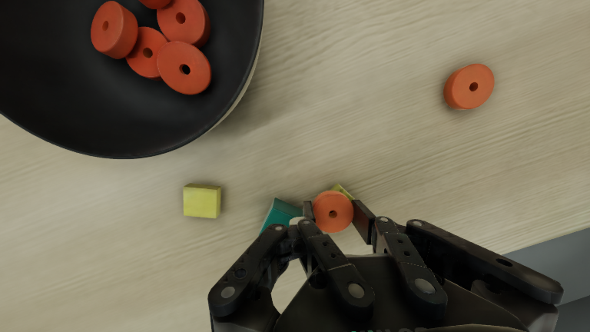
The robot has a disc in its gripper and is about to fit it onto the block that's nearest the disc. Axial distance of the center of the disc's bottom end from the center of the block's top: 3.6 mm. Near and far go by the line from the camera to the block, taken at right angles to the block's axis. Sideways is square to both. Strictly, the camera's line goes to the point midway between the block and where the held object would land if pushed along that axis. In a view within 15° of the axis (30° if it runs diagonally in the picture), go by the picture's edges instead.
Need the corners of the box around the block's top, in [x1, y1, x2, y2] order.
[317, 187, 364, 231]
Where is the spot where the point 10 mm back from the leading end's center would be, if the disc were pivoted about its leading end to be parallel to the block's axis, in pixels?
[333, 214]
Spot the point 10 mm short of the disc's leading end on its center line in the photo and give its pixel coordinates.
[333, 214]
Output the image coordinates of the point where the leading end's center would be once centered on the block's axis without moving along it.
[341, 211]
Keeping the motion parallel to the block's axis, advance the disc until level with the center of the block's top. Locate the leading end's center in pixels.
[329, 207]
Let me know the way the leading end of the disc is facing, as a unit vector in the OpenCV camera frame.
[-0.02, -0.19, 0.98]
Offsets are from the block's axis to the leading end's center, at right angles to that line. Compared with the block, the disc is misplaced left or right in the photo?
Left
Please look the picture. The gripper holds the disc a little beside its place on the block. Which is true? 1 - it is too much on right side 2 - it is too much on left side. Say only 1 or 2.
2
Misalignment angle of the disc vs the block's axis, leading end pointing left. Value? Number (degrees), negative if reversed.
1
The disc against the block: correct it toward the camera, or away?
away
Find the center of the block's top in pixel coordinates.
[340, 210]
